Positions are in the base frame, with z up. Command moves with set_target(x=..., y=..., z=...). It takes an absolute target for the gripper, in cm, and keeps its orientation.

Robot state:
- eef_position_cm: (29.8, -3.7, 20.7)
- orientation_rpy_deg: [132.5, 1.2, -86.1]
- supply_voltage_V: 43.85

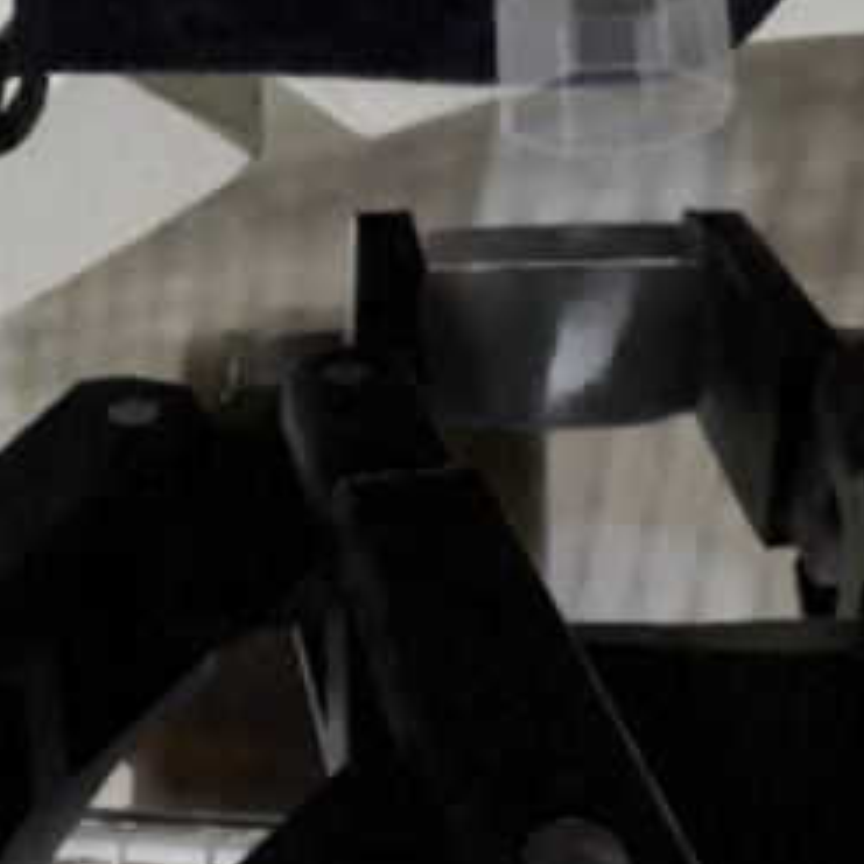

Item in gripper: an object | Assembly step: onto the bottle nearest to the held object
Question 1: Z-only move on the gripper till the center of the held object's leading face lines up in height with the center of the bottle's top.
set_target(x=29.8, y=-3.7, z=19.6)
